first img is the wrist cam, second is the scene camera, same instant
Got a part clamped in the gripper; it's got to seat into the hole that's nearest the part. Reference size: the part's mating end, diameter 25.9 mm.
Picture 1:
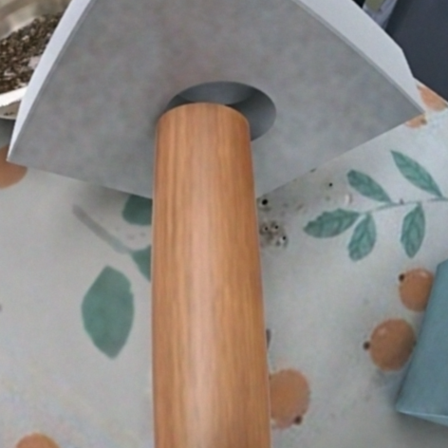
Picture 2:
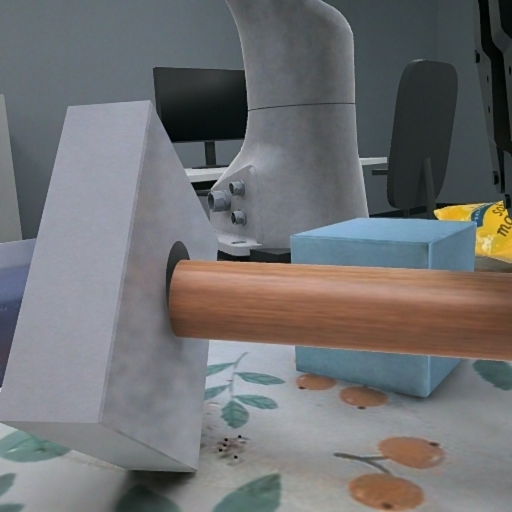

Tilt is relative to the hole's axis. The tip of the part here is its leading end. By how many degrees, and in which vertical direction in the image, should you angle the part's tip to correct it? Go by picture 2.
4° down

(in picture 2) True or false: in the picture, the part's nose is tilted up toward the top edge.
True

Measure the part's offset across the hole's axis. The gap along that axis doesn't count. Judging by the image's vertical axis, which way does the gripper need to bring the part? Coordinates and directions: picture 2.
Up

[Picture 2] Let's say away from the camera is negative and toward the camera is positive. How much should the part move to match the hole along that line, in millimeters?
-3.9 mm

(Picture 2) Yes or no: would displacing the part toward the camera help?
No
